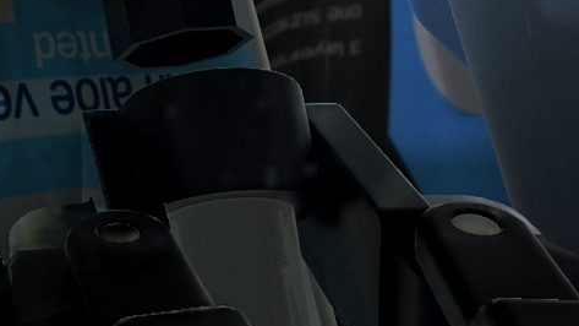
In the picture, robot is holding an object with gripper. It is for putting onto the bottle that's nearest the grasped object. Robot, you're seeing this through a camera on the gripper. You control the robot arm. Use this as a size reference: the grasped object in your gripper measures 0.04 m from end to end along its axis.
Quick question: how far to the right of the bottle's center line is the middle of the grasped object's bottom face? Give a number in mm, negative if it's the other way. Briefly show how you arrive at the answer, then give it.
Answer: Leading end at [209, 100], bottle at [183, 49]
Gap along the axis ≈ 8.2 mm
Pushed straight on, it lands at [197, 47]
Its miss has a component of 13.9 px right
Scale that way ≈ 6.87 px/mm
Offset = 13.9 / 6.87 = 2.0 mm
Answer: 2.0
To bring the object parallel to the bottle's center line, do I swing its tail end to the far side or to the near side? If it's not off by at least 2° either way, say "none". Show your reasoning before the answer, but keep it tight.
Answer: If it were straight, the object would be seen about 77° from end-on
It's seen about 70° from end-on
Its tail end leans 77 - 70 = 7° to the near side, so its leading end points to the far side
Answer: far side
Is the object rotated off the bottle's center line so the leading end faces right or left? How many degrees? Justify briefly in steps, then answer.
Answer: Leading end at [209, 100]
30 mm back along its center line: [242, 310]
If it were straight, that would be at [255, 312]
The difference has a component of 12.3 px left
At about 7.59 px/mm, that's 12.3 / 7.59 = 1.6 mm
Its tail end leans asin(1.6 / 30) = 3° that way, so its leading end points right
Answer: right, 3°
